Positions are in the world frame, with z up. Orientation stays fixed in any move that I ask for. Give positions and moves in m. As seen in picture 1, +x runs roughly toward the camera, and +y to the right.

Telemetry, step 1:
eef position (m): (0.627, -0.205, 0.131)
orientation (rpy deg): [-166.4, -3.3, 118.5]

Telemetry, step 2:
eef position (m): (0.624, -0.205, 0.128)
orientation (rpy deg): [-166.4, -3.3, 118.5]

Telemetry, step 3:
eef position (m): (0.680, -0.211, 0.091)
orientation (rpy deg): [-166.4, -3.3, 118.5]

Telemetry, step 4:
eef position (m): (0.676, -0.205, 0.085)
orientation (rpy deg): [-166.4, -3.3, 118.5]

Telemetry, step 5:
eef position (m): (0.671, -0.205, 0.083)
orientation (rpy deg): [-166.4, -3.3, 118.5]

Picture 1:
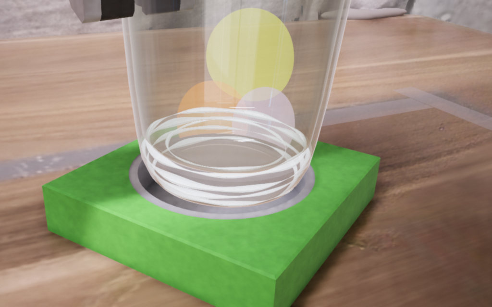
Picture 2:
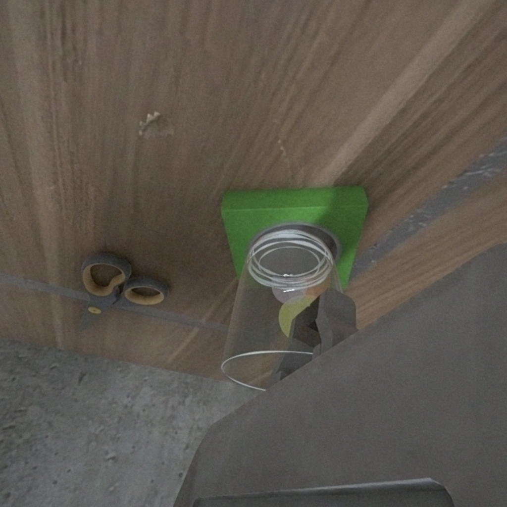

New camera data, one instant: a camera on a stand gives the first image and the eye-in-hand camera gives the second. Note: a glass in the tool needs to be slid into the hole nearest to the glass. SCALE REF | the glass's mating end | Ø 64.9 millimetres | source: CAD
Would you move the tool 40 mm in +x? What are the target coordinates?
(0.711, -0.205, 0.083)
